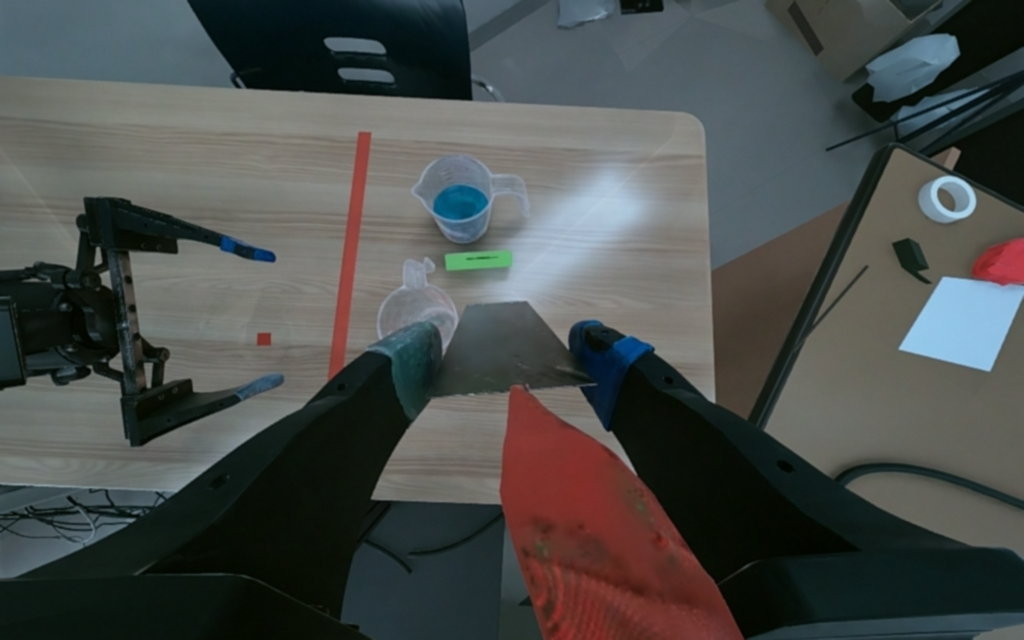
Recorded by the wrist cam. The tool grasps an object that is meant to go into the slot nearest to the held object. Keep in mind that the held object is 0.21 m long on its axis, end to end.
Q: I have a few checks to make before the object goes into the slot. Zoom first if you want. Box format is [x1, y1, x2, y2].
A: [330, 170, 610, 450]
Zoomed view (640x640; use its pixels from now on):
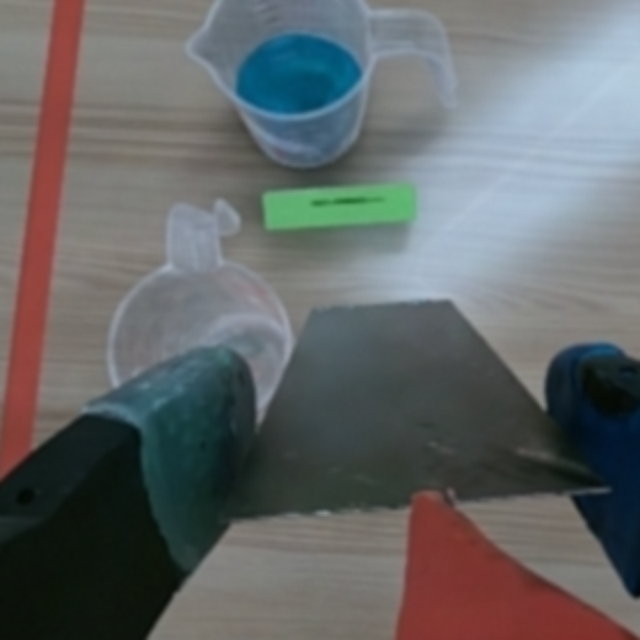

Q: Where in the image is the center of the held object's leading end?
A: [380, 304]

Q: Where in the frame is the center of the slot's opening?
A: [348, 201]

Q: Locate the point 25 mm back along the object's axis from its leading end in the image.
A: [385, 317]

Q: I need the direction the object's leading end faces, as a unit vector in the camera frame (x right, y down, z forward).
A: [-0.10, -0.19, 0.98]

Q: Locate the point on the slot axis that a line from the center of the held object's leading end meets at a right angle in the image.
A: [361, 258]

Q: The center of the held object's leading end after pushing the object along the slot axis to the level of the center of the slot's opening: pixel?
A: [358, 226]

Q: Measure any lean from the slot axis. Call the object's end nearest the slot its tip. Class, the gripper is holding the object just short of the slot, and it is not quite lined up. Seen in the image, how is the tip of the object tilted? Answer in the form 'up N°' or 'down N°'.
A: down 4°

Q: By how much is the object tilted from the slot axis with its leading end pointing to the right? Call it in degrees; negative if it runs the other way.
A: +1

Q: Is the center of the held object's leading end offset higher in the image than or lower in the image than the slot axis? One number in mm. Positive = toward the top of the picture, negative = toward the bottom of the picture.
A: -14.8
